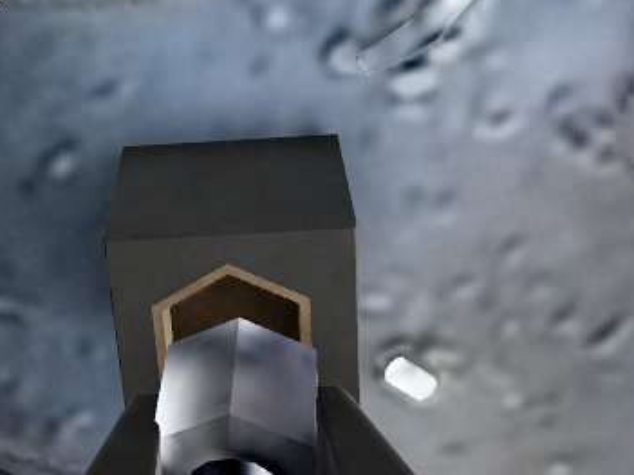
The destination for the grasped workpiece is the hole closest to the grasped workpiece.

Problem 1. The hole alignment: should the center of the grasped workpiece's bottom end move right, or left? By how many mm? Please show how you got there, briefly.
Leading end at (243, 375), hole at (233, 339)
Gap along the axis ≈ 16.3 mm
Pushed straight in, it lands at (242, 283)
Its miss has a component of 9.4 px right
Scale that way ≈ 8.54 px/mm
Offset = 9.4 / 8.54 = 1.1 mm
Answer: 1.1 mm left
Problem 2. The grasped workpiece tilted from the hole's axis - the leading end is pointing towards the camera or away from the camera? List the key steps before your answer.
Leading end at (243, 375)
10 mm back along its center line: (235, 463)
If it were straight, that would be at (244, 446)
The difference has a component of 19.1 px away from the camera
At about 8.58 px/mm, that's 19.1 / 8.58 = 2.2 mm
Its rear end leans asin(2.2 / 10) = 13° that way, so its leading end points towards the camera
Answer: towards
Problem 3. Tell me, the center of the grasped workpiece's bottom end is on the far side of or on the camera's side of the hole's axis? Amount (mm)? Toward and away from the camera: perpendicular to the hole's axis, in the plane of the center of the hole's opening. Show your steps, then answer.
Leading end at (243, 375), hole at (233, 339)
Gap along the axis ≈ 16.3 mm
Pushed straight in, it lands at (242, 283)
Its miss has a component of 56.9 px towards the camera
Scale that way ≈ 7.19 px/mm
Offset = 56.9 / 7.19 = 7.9 mm
Answer: 7.9 mm to the camera's side
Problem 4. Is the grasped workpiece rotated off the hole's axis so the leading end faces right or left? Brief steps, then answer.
Leading end at (243, 375)
10 mm back along its center line: (235, 463)
If it were straight, that would be at (244, 446)
The difference has a component of 9.2 px left
At about 10.82 px/mm, that's 9.2 / 10.82 = 0.9 mm
Its rear end leans asin(0.9 / 10) = 5° that way, so its leading end points right
Answer: right
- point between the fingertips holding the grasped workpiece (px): (239, 437)
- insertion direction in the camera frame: [0.01, -0.35, 0.94]
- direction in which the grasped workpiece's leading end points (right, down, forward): [0.09, -0.55, 0.83]
